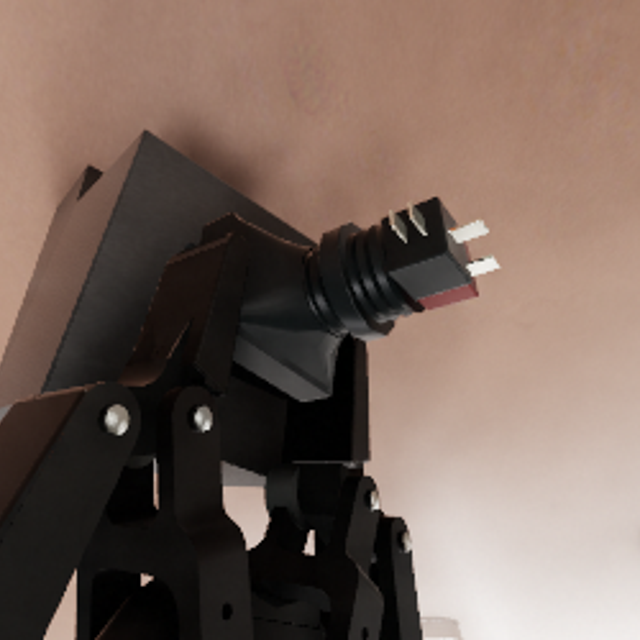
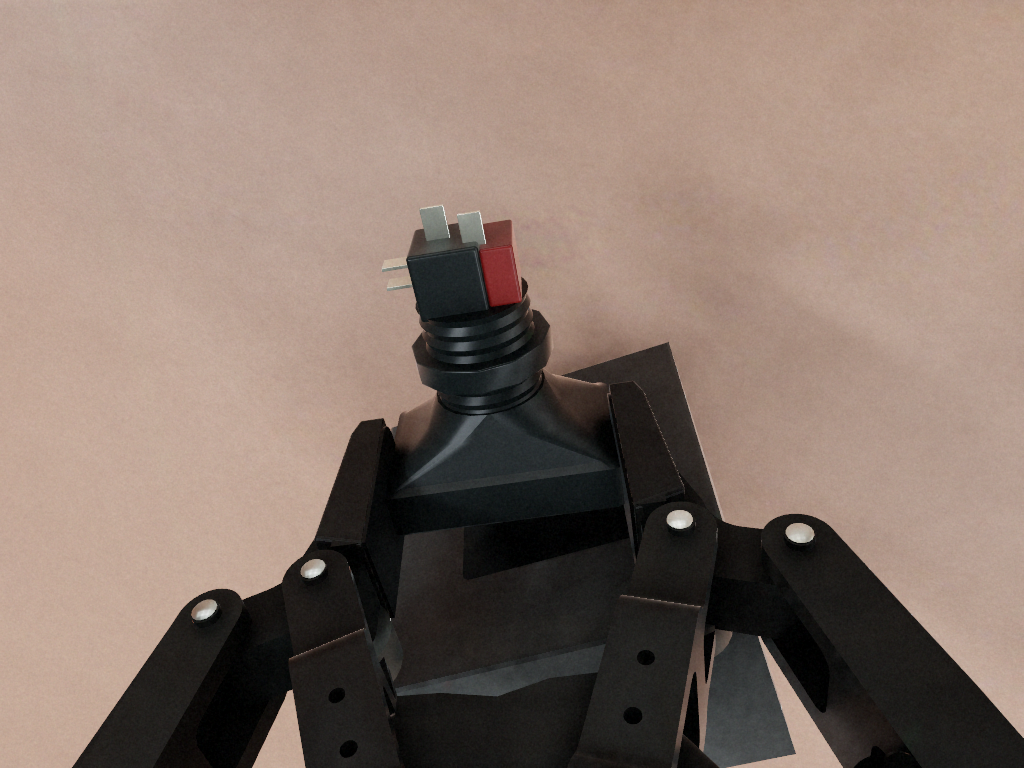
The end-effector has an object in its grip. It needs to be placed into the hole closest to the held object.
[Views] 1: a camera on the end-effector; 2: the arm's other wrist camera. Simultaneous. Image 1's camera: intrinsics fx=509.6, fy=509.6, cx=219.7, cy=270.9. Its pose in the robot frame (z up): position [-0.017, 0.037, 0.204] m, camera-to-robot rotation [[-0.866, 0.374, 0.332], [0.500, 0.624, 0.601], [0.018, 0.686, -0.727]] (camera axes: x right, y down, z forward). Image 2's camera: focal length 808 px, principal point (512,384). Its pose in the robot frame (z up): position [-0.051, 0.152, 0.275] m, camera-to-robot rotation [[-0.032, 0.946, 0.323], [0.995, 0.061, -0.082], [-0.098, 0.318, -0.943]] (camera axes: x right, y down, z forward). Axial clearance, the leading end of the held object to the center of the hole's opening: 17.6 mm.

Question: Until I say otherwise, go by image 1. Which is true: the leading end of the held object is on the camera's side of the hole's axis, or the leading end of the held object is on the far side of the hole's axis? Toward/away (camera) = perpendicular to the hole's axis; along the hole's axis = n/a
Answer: camera's side

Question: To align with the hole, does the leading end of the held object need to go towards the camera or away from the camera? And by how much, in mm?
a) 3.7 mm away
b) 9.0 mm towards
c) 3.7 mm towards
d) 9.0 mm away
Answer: d
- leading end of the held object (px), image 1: (253,316)
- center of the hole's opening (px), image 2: (560,497)
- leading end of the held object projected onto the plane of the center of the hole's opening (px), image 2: (535,522)
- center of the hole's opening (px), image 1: (238,322)
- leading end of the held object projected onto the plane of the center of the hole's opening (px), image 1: (217,329)
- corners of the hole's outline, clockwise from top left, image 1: (187,240), (302,307), (288,401), (156,341)
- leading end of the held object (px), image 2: (509,474)
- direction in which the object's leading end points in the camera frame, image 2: [0.17, 0.85, 0.50]
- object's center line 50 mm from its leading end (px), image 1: (423,258)
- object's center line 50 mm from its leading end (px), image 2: (467,275)
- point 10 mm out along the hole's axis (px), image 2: (547,470)
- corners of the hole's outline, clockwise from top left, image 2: (465,474), (650,420), (676,525), (462,581)

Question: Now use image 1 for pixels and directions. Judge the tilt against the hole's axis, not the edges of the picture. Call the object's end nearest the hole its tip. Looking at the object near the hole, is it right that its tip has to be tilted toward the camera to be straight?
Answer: No

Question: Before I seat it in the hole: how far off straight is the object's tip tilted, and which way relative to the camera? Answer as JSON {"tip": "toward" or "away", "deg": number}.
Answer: {"tip": "toward", "deg": 13.7}

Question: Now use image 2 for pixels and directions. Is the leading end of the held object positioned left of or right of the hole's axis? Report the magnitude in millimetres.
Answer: left, 8.3 mm
